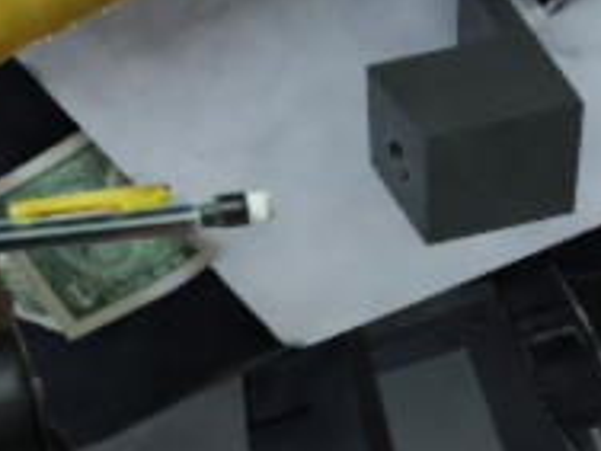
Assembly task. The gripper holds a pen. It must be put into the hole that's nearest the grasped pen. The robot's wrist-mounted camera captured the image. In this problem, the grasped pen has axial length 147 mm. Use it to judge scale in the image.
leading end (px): x=271, y=205
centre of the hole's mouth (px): x=398, y=160
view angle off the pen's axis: 82.1°
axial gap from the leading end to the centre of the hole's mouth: 31.5 mm
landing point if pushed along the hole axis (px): x=409, y=174
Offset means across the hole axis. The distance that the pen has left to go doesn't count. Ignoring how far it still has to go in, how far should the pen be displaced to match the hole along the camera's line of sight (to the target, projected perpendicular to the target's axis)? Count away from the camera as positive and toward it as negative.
+3.6 mm
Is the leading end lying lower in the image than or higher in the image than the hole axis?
lower
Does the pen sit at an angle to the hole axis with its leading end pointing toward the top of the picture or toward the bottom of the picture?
down
